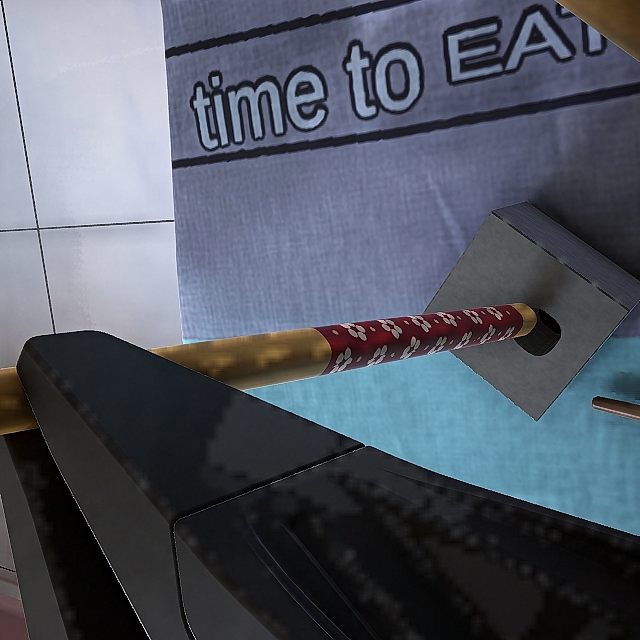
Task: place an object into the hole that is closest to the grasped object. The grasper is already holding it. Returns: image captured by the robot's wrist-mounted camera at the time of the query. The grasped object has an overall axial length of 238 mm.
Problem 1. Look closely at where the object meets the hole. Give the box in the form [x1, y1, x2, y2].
[440, 250, 590, 400]
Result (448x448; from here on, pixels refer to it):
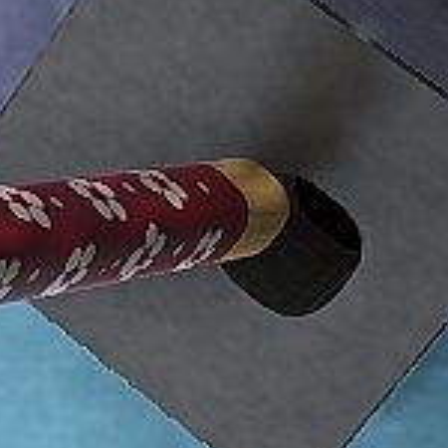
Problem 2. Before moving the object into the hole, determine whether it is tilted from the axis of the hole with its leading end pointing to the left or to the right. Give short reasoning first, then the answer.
Leading end at [248, 206]
30 mm back along its center line: [79, 233]
If it were straight, that would be at [130, 289]
The difference has a component of 56.1 px to the left
At about 12.97 px/mm, that's 56.1 / 12.97 = 4.3 mm
Its tail end leans asin(4.3 / 30) = 8° that way, so its leading end points to the right
Final answer: Right
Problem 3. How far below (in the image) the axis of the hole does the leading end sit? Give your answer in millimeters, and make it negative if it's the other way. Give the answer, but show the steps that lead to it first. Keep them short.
Leading end at [248, 206], hole at [287, 245]
Gap along the axis ≈ 3.2 mm
Pushed straight in, it lands at [259, 198]
Its miss has a component of 43.0 px toward the top of the picture
Scale that way ≈ 11.23 px/mm
Offset = 43.0 / 11.23 = 3.8 mm
Final answer: -3.8
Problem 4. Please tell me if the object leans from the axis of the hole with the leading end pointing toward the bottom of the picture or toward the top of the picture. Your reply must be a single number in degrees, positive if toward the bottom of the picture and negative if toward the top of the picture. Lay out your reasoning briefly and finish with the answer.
Leading end at [248, 206]
30 mm back along its center line: [79, 233]
If it were straight, that would be at [130, 289]
The difference has a component of 47.1 px toward the top of the picture
At about 12.93 px/mm, that's 47.1 / 12.93 = 3.6 mm
Its tail end leans asin(3.6 / 30) = 7° that way, so its leading end points toward the bottom of the picture
Final answer: 7
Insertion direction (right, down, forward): [0.52, -0.21, 0.83]
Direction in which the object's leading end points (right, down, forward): [0.63, -0.07, 0.77]
